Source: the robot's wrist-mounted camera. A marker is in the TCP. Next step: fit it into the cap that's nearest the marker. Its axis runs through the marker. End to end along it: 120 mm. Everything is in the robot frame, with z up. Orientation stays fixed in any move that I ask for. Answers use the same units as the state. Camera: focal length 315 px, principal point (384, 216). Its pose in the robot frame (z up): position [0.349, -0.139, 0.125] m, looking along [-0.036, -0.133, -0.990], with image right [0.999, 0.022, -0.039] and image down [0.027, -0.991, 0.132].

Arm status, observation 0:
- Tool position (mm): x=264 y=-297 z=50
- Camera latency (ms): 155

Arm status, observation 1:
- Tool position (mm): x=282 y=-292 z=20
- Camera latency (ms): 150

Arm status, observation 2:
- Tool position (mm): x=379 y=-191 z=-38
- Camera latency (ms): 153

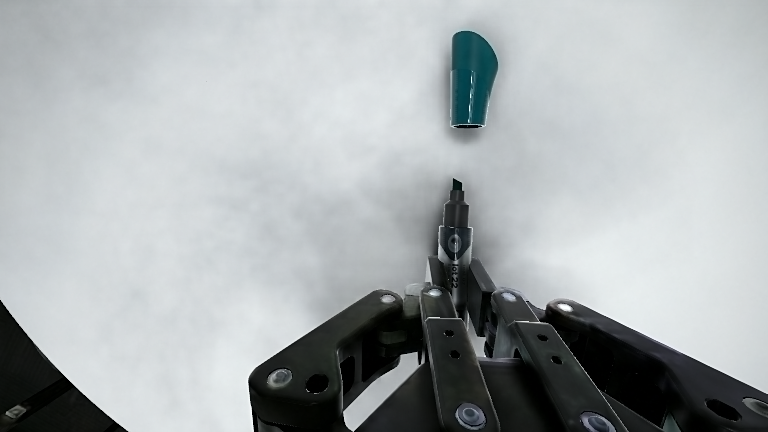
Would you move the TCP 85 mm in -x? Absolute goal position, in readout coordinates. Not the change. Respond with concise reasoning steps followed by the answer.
Now at x=379 y=-191 z=-38
Move by x=-85 y=0 z=0
x: 379 - 85 = 294
y: -191 + 0 = -191
z: -38 + 0 = -38
So: x=294 y=-191 z=-38
